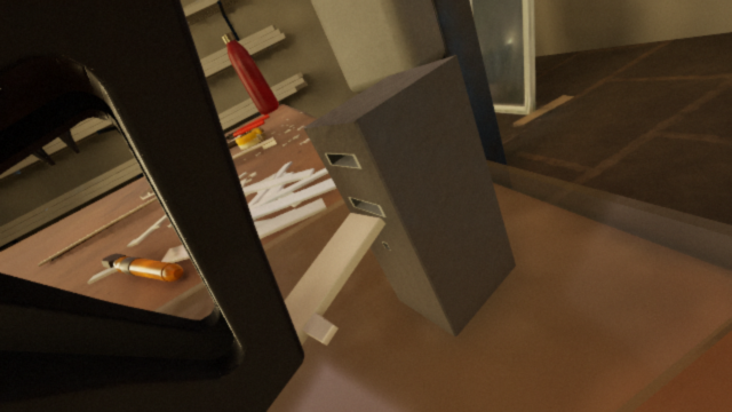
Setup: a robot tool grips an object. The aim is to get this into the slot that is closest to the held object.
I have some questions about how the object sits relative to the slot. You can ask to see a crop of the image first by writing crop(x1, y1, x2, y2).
crop(230, 190, 440, 400)
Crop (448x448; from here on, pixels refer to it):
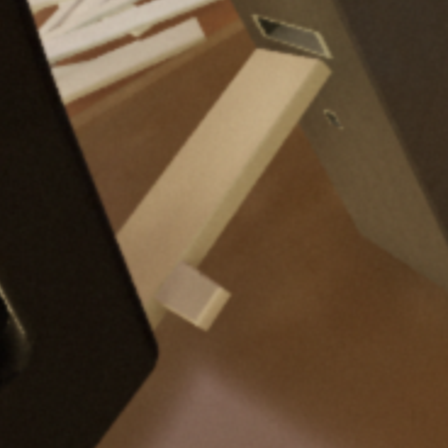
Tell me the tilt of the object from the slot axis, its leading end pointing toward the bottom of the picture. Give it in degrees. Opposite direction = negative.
-14
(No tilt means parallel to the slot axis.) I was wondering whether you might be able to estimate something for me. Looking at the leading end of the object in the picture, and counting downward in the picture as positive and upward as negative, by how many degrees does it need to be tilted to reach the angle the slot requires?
+14°
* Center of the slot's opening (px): [288, 34]
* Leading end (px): [292, 58]
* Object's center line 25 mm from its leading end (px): [172, 227]
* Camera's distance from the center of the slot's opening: 8.2 cm
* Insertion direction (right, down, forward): [0.73, -0.58, 0.37]
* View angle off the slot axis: 69°
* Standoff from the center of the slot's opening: 1.2 mm
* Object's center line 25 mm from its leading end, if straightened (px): [133, 189]
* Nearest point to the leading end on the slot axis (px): [282, 40]
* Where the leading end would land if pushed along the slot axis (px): [299, 52]
